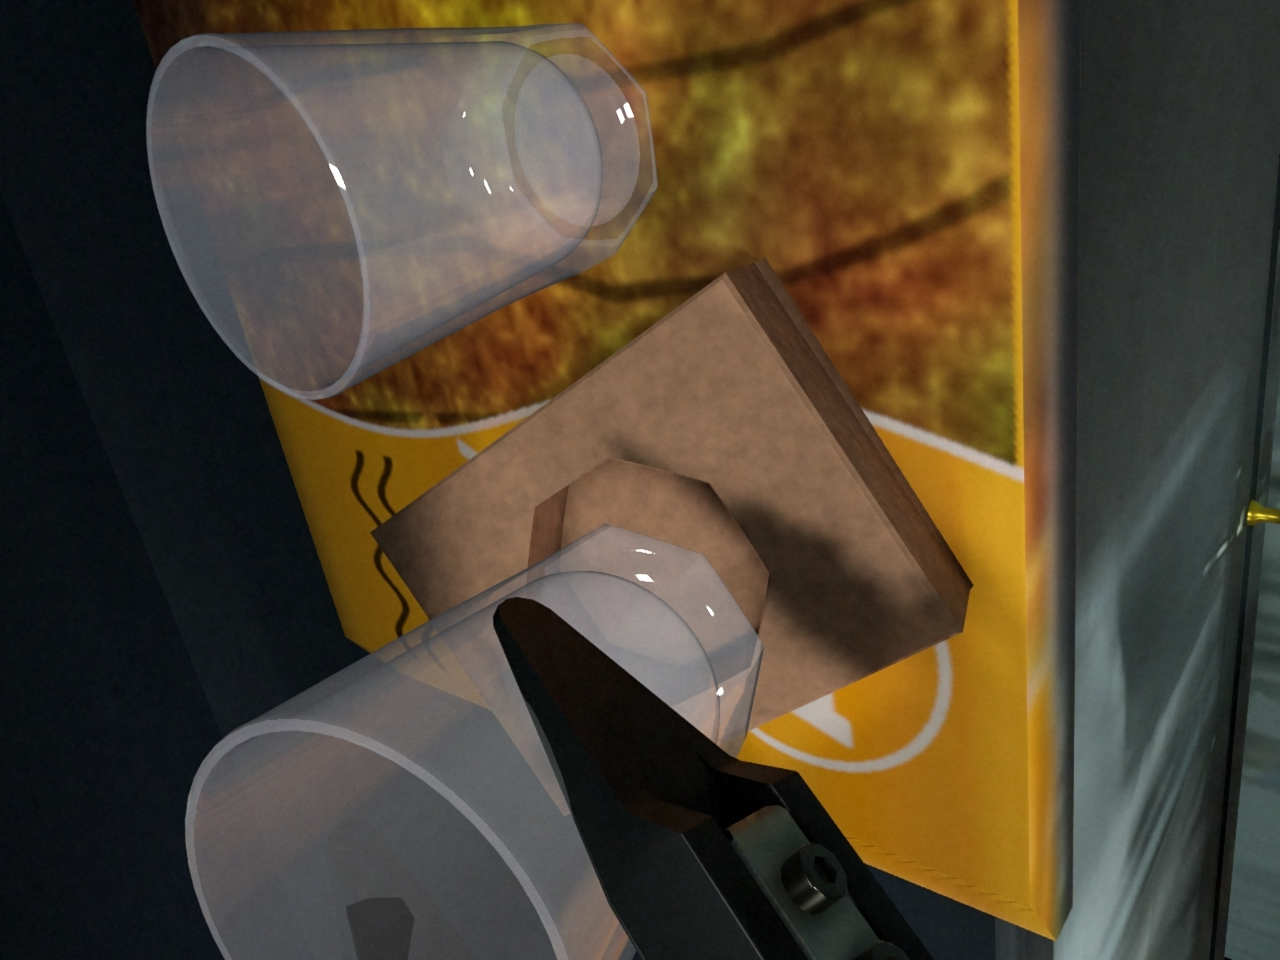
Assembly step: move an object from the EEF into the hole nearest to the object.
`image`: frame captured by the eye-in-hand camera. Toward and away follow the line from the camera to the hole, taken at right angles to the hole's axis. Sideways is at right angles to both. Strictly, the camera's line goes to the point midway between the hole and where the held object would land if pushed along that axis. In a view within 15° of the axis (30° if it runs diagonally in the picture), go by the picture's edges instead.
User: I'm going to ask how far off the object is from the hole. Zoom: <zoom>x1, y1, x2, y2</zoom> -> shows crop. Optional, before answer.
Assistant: <zoom>240, 170, 1030, 960</zoom>
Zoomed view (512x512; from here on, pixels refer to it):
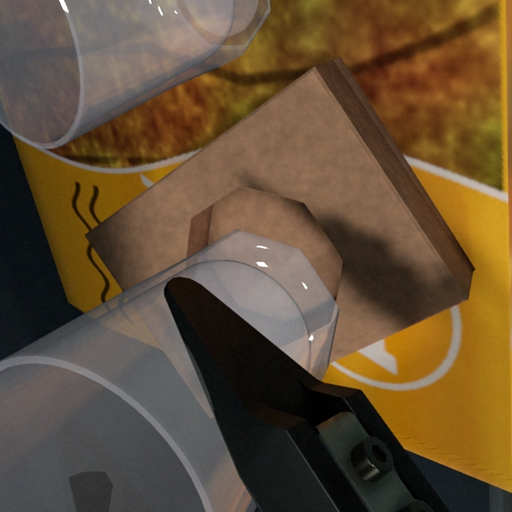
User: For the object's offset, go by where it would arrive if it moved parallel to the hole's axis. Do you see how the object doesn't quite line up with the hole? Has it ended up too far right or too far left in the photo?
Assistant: It's ended up too far right.
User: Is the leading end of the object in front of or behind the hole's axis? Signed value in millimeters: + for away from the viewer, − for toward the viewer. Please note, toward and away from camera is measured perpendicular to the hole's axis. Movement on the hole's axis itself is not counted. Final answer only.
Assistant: 0.5
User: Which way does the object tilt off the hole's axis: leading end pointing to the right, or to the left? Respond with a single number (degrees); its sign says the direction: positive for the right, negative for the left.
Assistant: 2
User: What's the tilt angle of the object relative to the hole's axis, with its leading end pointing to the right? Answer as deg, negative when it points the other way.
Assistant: 2
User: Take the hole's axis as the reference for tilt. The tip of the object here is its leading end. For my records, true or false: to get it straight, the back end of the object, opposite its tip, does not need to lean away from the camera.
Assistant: True
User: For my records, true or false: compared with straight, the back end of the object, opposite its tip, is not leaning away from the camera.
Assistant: False
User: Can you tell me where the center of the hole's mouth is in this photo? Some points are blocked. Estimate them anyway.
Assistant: (259, 269)
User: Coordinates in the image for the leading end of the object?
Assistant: (262, 306)
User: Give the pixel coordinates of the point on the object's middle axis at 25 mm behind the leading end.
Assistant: (214, 356)
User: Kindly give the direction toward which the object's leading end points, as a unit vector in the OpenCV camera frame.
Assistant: [0.42, -0.30, 0.85]
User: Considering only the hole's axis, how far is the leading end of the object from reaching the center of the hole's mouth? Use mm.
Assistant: 11.6 mm
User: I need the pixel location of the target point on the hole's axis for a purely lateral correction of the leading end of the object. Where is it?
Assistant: (243, 286)
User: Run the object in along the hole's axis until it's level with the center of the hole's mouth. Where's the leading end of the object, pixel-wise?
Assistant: (277, 287)
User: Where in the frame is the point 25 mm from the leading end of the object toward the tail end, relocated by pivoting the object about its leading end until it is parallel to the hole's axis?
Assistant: (222, 354)
